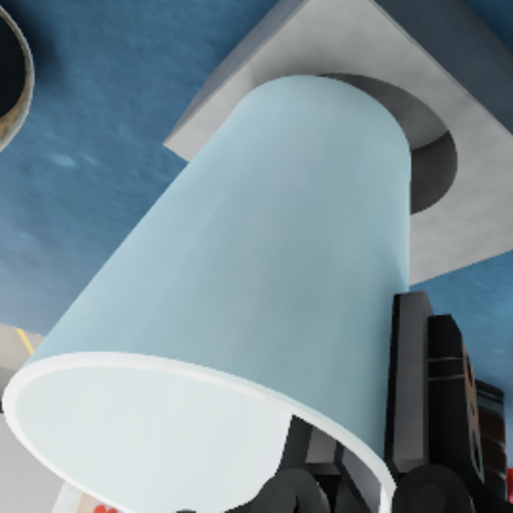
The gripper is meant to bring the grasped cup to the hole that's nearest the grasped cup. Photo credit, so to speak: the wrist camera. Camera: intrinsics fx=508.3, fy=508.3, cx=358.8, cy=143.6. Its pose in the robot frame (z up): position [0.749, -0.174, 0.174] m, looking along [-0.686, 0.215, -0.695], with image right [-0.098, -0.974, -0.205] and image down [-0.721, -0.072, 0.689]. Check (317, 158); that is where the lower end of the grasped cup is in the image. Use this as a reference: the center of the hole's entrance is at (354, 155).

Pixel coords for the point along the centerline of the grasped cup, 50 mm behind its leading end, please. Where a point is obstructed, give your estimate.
(277, 267)

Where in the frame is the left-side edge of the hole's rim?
(258, 123)

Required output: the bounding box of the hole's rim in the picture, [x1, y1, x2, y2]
[258, 73, 457, 219]

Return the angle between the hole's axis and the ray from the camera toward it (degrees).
47.4 deg

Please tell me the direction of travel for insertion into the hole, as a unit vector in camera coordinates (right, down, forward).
[0.20, -0.69, 0.70]

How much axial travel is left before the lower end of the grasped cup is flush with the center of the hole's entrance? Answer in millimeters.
7 mm

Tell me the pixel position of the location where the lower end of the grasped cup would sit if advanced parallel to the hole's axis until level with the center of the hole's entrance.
(322, 144)

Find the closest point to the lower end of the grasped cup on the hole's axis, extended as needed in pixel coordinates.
(350, 170)

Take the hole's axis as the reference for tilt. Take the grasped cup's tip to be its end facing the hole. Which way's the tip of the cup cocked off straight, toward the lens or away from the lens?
Away

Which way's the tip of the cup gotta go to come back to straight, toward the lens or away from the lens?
Toward

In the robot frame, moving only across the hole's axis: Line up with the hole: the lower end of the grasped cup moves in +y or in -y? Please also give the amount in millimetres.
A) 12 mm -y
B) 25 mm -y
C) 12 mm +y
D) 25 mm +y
A

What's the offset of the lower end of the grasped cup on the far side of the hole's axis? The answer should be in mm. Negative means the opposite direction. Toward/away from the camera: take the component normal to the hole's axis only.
-1

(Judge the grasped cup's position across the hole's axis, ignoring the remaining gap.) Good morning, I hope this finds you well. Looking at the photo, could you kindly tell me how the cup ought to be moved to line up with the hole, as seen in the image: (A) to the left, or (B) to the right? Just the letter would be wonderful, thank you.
B

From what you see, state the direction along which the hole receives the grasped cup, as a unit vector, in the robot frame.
[0.00, 0.00, -1.00]

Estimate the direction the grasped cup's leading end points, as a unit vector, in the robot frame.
[-0.15, 0.06, -0.99]
